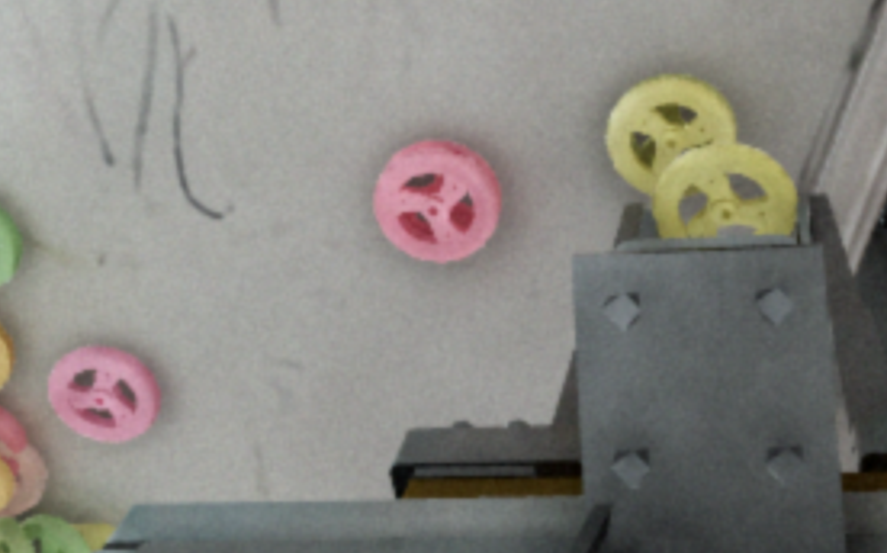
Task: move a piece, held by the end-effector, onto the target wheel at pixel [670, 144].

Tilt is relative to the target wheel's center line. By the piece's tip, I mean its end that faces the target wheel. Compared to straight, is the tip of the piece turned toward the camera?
Yes

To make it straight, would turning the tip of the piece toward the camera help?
No

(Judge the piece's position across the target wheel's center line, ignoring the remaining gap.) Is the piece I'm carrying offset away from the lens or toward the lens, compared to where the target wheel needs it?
It's offset away from the lens.

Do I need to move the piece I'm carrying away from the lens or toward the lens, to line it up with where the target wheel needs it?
I need to move it toward the lens.

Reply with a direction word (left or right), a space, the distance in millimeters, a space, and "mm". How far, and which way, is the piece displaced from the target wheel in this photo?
right 11.8 mm
